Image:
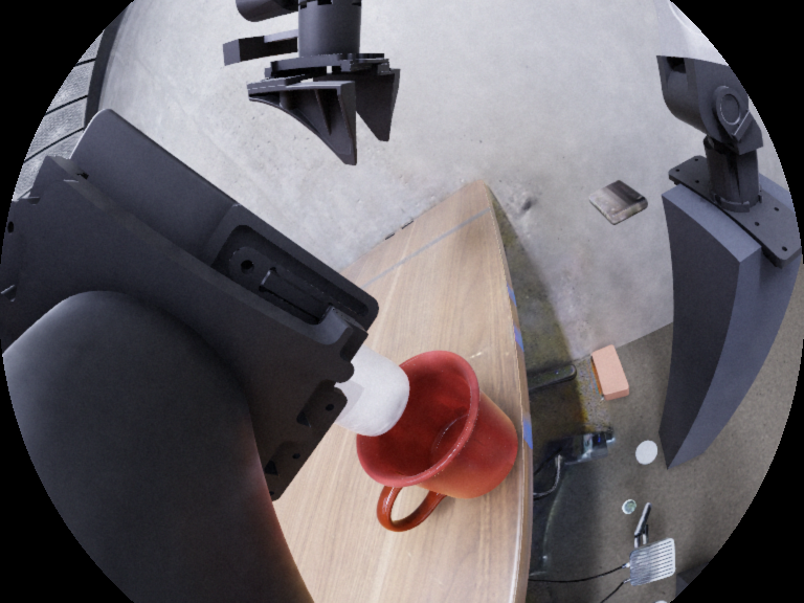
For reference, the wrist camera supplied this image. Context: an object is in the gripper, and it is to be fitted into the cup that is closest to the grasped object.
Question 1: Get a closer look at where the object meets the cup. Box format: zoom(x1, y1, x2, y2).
zoom(310, 330, 520, 540)
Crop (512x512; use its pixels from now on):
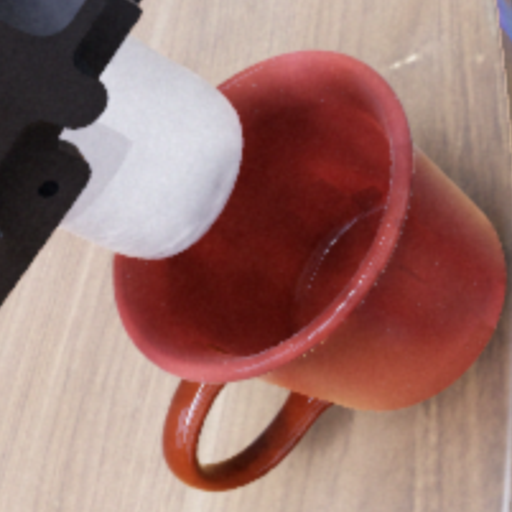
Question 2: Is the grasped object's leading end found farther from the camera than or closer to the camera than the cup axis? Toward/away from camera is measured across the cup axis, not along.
Farther
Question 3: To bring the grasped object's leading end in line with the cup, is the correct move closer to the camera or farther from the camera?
Closer
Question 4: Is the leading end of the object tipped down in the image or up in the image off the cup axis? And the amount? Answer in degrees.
7° up
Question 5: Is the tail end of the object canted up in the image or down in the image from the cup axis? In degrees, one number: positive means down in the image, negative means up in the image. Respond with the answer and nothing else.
7
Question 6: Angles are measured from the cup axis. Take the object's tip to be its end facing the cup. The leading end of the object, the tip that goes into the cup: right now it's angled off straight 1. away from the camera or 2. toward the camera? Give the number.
2
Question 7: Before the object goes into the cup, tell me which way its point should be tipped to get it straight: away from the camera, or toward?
Away
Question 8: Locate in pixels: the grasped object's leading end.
(191, 181)
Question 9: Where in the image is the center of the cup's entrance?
(239, 200)
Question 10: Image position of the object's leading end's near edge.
(229, 208)
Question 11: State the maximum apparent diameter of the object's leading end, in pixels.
158
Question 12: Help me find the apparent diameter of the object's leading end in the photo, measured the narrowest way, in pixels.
82
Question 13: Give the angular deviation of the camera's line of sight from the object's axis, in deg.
59
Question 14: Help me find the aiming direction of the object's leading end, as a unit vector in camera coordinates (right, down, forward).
[0.75, 0.55, 0.37]
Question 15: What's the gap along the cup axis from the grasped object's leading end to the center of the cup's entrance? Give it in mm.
7.0 mm
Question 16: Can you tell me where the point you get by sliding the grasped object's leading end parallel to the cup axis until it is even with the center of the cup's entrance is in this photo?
(209, 193)
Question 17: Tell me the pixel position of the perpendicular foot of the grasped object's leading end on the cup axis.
(221, 188)
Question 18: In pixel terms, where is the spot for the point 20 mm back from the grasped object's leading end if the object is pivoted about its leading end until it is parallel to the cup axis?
(136, 144)
